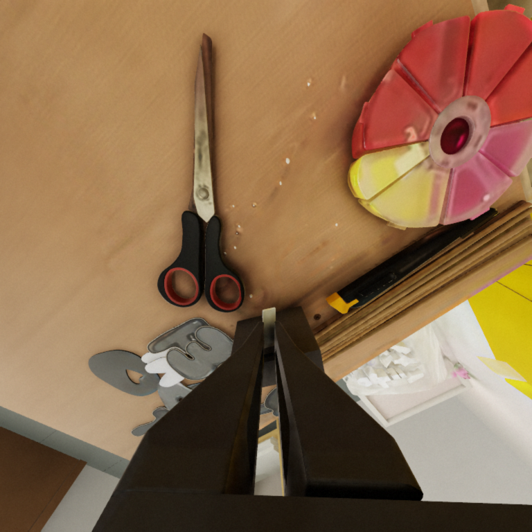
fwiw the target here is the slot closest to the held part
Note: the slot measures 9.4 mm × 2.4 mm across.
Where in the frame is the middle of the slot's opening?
(266, 355)

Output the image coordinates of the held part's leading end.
(269, 346)

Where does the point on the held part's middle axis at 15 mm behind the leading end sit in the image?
(269, 328)

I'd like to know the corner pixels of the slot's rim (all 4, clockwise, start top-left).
(259, 355), (273, 352), (273, 355), (259, 358)

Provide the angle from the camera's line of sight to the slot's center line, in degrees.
43.3°

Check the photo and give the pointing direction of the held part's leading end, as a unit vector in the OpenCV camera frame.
[0.02, 0.93, 0.35]

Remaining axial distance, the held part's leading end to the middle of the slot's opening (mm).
2.6 mm

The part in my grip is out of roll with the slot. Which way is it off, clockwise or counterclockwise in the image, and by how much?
Counterclockwise, by 13.1°.

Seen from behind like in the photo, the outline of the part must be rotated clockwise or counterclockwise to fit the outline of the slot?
clockwise

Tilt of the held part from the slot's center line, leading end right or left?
left

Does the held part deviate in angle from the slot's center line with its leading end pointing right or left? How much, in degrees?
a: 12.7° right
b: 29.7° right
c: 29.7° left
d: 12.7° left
d

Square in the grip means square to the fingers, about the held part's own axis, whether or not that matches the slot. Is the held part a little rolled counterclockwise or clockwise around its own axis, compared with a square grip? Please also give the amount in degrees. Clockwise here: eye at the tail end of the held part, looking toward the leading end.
counterclockwise, 17.0°

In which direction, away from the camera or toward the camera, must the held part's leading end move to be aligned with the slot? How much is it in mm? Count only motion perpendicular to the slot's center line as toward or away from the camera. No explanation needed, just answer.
toward, 3.8 mm

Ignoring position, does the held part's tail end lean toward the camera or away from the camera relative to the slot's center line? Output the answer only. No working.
toward
